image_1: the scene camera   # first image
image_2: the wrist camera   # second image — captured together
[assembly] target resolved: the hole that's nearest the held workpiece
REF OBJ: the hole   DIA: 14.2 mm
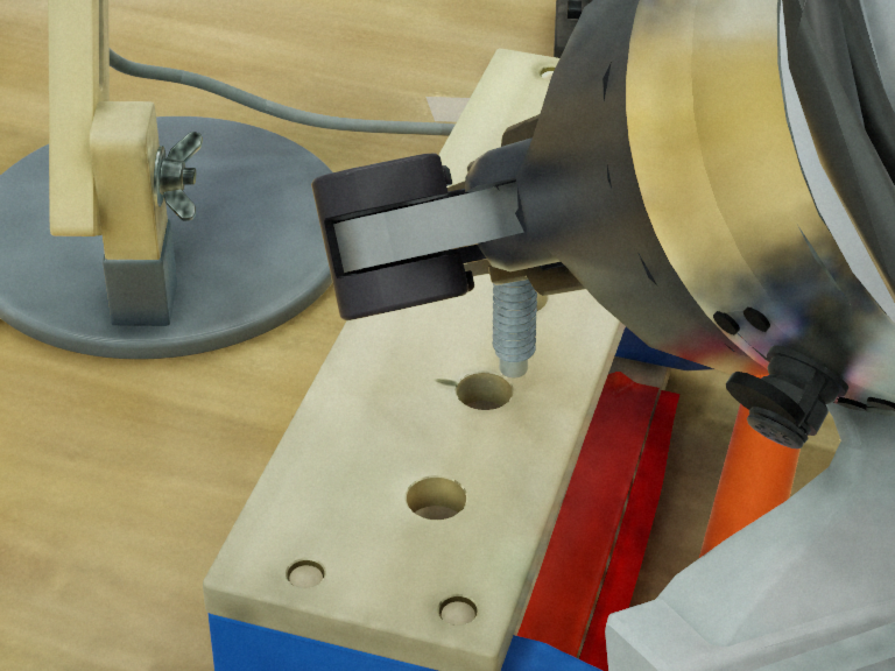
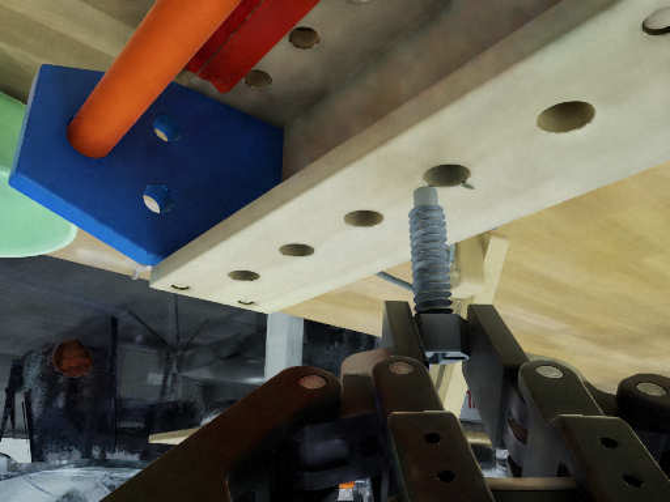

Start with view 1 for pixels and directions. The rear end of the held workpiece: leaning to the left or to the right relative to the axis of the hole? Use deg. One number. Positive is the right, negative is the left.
-1

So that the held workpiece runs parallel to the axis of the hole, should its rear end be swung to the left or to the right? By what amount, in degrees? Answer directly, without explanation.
right, 1 degree

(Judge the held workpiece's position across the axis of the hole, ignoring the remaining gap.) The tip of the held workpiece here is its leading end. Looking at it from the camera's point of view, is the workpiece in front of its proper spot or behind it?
behind

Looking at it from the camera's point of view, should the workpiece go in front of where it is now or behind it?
front

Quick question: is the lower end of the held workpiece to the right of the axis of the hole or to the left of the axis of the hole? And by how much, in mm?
right, 7 mm
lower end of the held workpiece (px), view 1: (513, 369)
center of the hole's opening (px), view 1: (484, 390)
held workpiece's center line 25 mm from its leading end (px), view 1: (514, 293)
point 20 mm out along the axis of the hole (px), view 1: (486, 330)
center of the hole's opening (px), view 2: (446, 176)
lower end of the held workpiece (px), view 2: (425, 191)
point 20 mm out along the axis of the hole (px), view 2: (450, 235)
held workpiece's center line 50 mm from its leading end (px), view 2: (436, 353)
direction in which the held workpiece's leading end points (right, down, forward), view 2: [-0.01, -0.93, 0.37]
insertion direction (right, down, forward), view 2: [0.01, -0.92, 0.38]
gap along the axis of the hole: 6 mm
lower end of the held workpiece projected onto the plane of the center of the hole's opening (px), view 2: (424, 173)
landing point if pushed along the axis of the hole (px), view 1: (512, 387)
